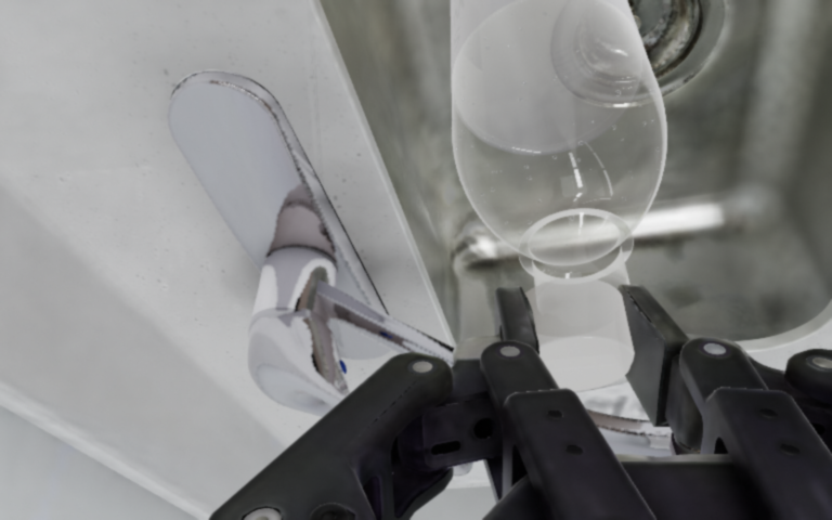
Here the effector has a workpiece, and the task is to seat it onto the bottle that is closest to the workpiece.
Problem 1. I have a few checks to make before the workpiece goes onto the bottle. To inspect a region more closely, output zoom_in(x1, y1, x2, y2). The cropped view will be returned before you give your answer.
zoom_in(430, 160, 680, 410)
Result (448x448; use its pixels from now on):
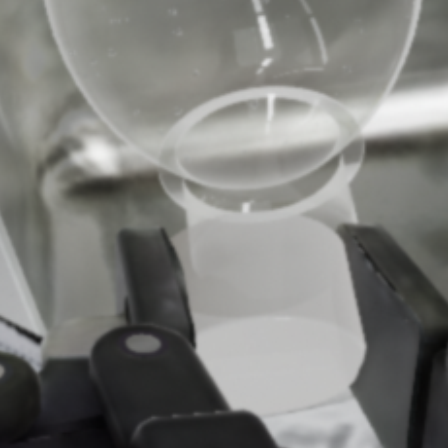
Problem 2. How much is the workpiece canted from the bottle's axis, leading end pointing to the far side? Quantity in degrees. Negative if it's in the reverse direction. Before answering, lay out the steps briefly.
Leading end at (246, 267)
10 mm back along its center line: (255, 324)
If it were straight, that would be at (255, 323)
The difference has a component of 0.6 px to the far side
At about 3.51 px/mm, that's 0.6 / 3.51 = 0.2 mm
Its rear end leans asin(0.2 / 10) = 1° that way, so its leading end points to the near side
=> -1
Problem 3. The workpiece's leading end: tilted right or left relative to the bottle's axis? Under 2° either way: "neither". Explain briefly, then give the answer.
Leading end at (246, 267)
10 mm back along its center line: (255, 324)
If it were straight, that would be at (255, 323)
The difference has a component of 0.2 px left
At about 6.92 px/mm, that's 0.2 / 6.92 = 0.0 mm
Its rear end leans asin(0.0 / 10) = 0° that way
=> neither
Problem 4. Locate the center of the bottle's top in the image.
(260, 165)
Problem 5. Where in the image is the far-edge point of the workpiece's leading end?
(255, 316)
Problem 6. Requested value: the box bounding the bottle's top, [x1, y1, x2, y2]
[158, 96, 364, 225]
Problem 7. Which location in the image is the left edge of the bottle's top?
(159, 181)
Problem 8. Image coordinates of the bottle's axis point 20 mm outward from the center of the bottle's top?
(277, 266)
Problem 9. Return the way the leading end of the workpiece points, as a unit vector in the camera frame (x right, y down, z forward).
[0.03, -0.79, 0.61]
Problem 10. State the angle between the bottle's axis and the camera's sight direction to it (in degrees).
52
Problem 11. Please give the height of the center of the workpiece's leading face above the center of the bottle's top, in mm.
19.8
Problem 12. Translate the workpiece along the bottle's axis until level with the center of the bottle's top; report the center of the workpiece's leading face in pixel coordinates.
(231, 167)
